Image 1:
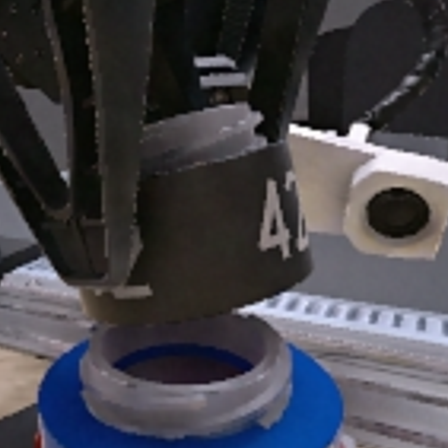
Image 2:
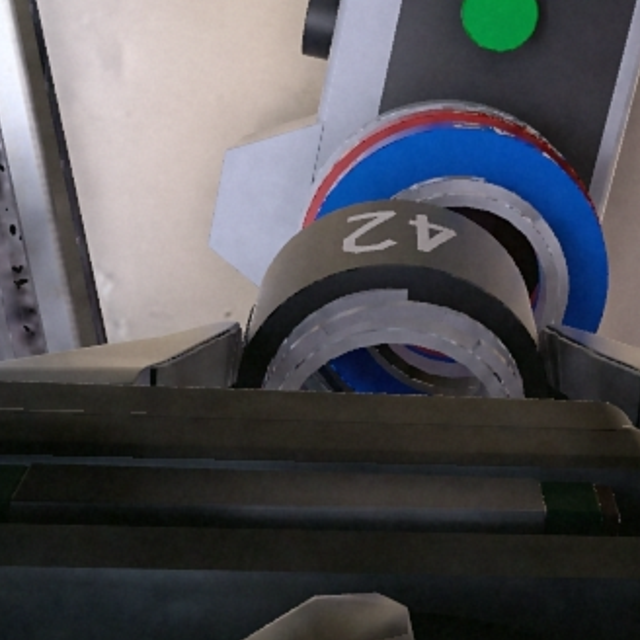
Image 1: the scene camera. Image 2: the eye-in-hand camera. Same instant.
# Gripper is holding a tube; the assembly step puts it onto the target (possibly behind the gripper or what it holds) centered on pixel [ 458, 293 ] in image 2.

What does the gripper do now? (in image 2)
Swing the tube's rear end 13 degrees closer to the camera, pivoting on its leading end. Shift the tube 12.3 mm right and 3.2 mm closer to the camera. Then slide it straight on.
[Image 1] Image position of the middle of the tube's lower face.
(193, 285)
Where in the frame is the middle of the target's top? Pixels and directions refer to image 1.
(180, 340)
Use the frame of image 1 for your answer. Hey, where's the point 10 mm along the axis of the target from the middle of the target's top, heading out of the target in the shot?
(179, 294)
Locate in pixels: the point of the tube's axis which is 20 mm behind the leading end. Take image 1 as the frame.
(173, 197)
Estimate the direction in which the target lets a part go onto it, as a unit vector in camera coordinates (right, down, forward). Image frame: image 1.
[0.07, 0.97, 0.25]
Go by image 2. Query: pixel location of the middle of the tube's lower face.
(393, 325)
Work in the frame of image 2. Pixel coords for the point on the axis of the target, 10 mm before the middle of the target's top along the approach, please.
(461, 308)
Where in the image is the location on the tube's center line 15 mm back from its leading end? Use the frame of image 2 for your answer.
(393, 368)
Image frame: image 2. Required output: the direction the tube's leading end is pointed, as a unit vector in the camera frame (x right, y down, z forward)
[-0.05, -0.42, 0.91]
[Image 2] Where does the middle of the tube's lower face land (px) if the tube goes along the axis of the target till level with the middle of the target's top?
(393, 315)
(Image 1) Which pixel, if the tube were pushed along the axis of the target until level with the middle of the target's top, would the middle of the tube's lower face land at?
(194, 315)
